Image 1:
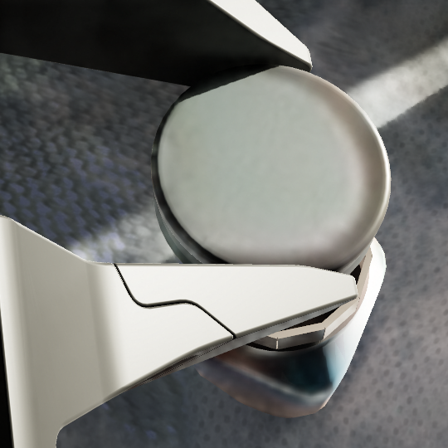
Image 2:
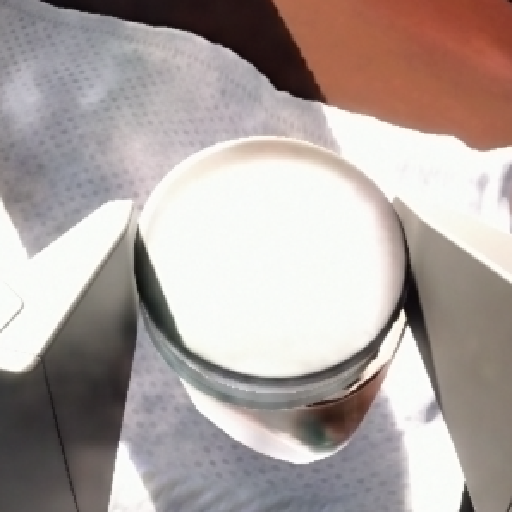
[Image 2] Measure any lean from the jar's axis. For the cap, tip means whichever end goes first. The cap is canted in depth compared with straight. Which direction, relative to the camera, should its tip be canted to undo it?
Away from the camera
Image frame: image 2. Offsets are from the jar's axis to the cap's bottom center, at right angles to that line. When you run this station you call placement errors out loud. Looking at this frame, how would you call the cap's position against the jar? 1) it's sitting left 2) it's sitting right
1
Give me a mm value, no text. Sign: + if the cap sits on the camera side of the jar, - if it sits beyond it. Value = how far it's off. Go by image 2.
3
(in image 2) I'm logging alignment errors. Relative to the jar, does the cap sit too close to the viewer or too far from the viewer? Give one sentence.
It sits too close to the viewer.
